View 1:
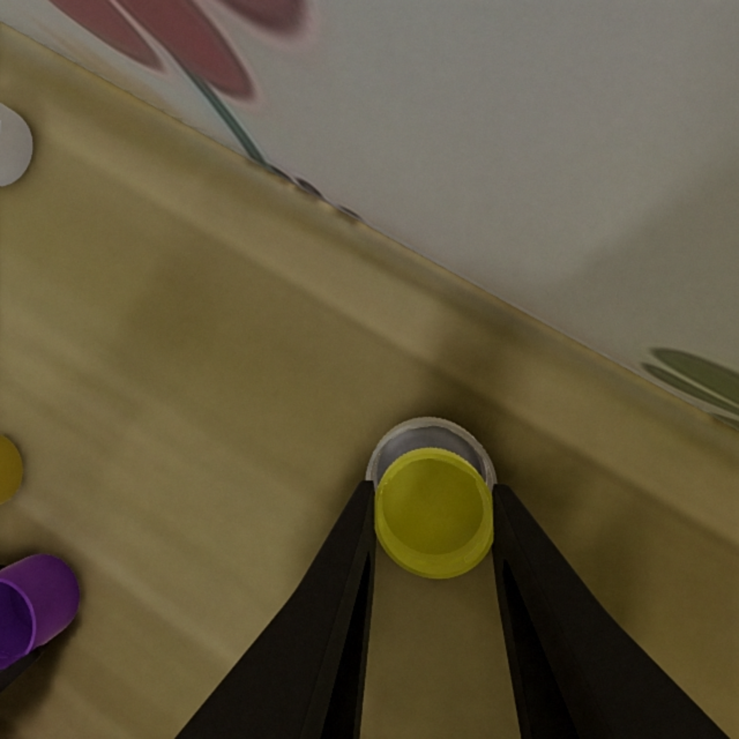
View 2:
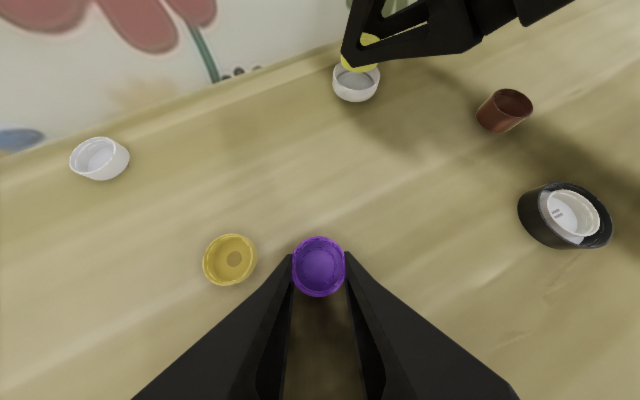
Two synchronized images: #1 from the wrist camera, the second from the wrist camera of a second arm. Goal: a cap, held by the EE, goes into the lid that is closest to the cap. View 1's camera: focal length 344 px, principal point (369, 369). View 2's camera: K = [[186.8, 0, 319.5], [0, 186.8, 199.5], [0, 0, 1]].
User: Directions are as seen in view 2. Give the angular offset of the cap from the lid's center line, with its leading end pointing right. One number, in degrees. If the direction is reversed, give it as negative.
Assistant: 4

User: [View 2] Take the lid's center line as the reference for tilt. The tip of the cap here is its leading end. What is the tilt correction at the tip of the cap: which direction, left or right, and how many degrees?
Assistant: Left, 4°

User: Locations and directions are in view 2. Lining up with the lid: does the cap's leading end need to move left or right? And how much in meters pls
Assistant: 0.0002 m left

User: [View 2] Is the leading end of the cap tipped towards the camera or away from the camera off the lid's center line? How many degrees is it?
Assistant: 0°
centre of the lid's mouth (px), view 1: (429, 486)
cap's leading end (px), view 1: (431, 501)
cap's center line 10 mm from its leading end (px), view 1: (433, 514)
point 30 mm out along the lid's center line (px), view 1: (436, 534)
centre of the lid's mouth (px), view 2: (356, 73)
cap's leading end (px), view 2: (359, 60)
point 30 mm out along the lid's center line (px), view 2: (364, 31)
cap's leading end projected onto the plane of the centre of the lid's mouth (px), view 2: (356, 73)
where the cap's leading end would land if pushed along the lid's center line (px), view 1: (429, 487)

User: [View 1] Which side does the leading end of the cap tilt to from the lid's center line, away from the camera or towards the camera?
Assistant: away

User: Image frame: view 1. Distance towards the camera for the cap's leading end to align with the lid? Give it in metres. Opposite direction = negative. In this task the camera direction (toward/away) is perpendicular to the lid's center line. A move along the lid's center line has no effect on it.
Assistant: 0.0003
